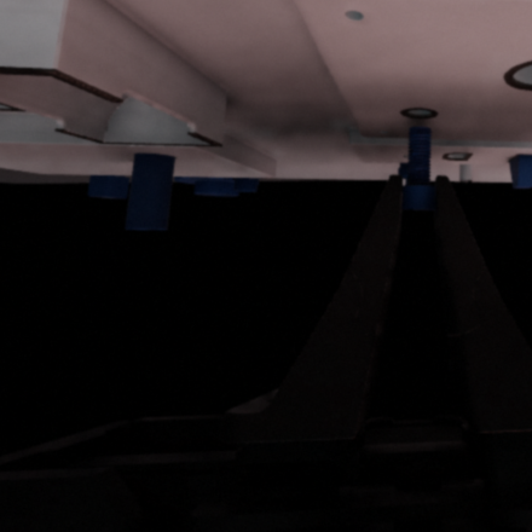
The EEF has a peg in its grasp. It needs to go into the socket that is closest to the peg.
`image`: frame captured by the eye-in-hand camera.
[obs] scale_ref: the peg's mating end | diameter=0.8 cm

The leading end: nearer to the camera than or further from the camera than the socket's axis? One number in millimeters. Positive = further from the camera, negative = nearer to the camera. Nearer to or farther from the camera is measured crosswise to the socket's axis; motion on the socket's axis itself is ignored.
3
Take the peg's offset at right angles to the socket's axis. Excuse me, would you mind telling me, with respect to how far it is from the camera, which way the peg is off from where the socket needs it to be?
Too far from the camera
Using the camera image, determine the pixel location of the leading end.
[420, 129]
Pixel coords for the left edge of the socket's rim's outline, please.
[406, 113]
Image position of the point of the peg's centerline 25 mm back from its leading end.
[418, 200]
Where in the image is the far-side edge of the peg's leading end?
[420, 131]
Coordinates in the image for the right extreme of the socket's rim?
[432, 114]
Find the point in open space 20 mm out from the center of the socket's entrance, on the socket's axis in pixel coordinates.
[418, 171]
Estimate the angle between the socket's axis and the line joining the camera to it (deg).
73.3 degrees
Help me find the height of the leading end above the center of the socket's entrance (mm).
5 mm
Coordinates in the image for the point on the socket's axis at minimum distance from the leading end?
[419, 126]
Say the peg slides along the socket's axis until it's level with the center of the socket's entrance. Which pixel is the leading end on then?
[420, 116]
